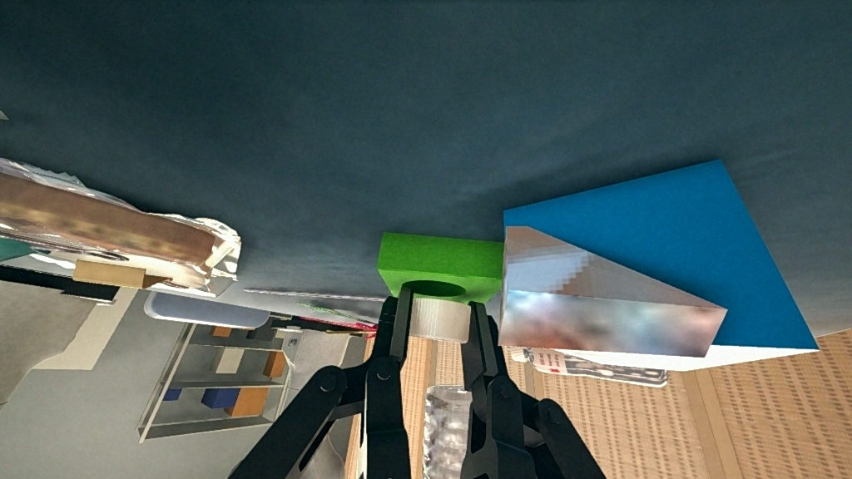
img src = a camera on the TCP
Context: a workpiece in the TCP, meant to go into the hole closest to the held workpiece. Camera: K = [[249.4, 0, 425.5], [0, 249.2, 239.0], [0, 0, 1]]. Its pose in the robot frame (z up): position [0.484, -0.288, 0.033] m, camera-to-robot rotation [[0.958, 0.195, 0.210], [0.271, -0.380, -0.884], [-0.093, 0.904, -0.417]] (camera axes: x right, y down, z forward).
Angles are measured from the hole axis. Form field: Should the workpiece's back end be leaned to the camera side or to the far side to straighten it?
The back end should be leaned 4° to the camera side.
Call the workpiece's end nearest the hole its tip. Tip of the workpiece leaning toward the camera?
Yes
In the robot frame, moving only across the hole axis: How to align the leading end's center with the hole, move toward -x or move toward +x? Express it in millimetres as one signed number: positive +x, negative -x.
-4.4
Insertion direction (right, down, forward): [0.09, -0.90, 0.42]
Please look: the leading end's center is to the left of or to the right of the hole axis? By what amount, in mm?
3.6 mm right
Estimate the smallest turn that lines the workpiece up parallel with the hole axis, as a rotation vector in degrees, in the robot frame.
[-4, 1, 0]
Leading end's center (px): (439, 303)
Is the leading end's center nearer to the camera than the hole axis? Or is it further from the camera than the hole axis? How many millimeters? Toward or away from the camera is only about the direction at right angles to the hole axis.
3.1 mm further
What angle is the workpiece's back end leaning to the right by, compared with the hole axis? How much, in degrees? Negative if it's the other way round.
-2
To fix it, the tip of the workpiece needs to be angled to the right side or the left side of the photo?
It needs to be angled to the left side.
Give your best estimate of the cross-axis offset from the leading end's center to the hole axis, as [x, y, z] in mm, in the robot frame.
[-4.4, 1.9, 0.0]
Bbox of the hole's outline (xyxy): [401, 280, 466, 296]
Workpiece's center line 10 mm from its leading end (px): (437, 323)
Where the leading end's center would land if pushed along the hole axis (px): (440, 291)
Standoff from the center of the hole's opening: 6.5 mm
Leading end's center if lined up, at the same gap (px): (432, 301)
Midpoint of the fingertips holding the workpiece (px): (438, 314)
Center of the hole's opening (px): (433, 289)
